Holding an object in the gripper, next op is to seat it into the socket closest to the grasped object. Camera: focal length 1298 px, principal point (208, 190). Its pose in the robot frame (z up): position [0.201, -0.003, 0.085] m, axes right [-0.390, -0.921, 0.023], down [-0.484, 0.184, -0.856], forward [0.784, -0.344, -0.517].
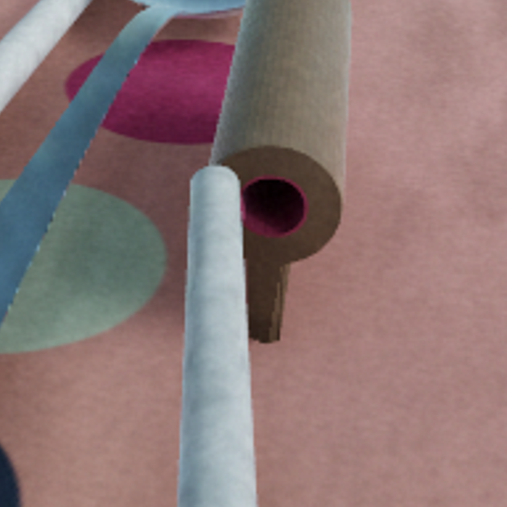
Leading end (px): (214, 180)
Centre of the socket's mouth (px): (272, 206)
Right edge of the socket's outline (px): (304, 212)
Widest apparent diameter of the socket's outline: 66 px
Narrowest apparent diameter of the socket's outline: 55 px
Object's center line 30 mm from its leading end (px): (216, 396)
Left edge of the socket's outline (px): (239, 201)
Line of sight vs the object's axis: 33 deg
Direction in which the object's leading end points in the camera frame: [0.00, -0.55, 0.83]
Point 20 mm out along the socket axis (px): (255, 327)
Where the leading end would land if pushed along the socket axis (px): (219, 158)
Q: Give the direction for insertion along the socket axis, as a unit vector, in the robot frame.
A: [0.87, -0.49, 0.00]
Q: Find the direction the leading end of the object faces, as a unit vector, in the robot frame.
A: [0.92, -0.39, 0.04]
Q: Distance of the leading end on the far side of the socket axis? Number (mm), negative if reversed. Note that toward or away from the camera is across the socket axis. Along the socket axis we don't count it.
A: -4.5
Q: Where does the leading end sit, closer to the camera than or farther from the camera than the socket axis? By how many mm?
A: Closer, 4.5 mm
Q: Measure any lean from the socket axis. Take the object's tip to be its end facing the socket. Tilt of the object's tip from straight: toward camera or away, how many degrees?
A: Toward, 2°
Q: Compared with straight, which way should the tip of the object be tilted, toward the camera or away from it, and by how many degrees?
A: Away from the camera, 2°
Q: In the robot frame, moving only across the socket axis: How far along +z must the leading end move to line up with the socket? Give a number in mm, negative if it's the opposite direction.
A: -5.1
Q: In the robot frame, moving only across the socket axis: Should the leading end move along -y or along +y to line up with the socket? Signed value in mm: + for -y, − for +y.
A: +4.7
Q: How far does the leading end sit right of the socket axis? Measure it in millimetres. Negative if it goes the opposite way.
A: -5.9
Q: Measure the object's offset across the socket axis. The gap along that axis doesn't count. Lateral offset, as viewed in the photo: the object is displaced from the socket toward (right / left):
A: Left
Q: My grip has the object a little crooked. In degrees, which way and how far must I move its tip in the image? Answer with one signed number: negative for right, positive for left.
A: -7°
